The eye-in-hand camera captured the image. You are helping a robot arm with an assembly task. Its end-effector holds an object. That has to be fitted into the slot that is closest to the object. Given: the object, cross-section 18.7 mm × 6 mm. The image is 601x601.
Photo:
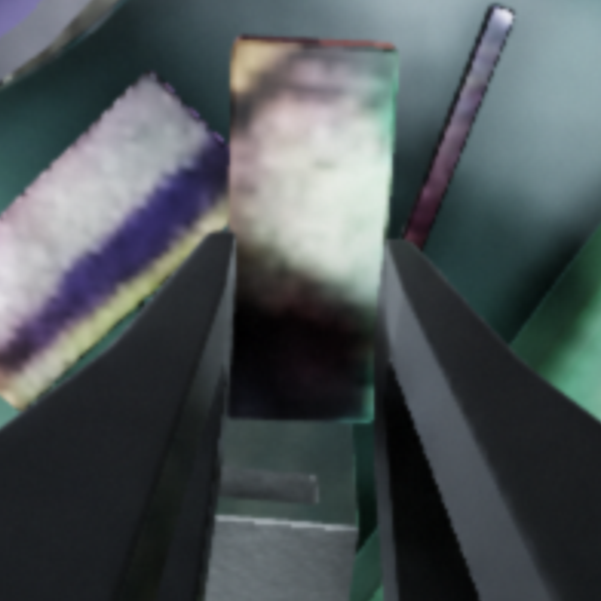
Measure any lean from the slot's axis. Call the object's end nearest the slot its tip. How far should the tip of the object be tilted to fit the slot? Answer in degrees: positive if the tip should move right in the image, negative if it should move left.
-3°

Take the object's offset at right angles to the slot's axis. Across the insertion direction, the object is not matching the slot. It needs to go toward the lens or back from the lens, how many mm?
Back from the lens, 5 mm.

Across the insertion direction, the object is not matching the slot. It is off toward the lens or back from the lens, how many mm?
Toward the lens, 5 mm.

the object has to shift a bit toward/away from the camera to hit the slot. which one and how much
away, 5 mm

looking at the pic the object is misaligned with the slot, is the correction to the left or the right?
to the left

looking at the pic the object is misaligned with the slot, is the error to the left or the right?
to the right

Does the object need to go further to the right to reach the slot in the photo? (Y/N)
N
